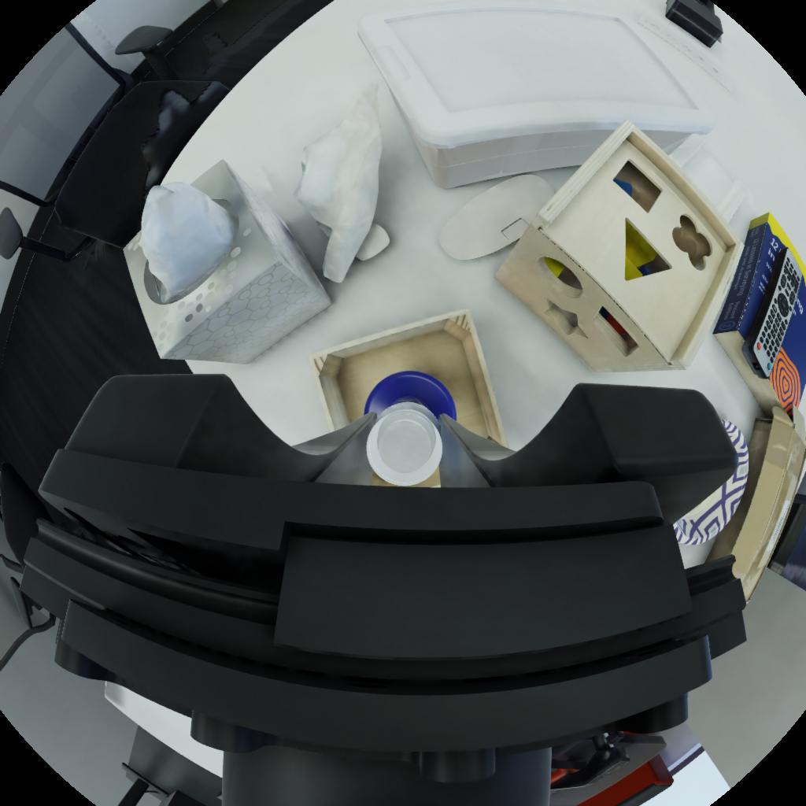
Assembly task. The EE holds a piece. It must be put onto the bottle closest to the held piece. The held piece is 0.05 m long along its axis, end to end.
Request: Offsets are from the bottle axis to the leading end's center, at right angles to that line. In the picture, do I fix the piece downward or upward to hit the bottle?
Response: Fix it upward in the picture.
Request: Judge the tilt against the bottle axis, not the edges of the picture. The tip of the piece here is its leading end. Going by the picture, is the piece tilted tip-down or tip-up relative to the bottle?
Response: tip-down
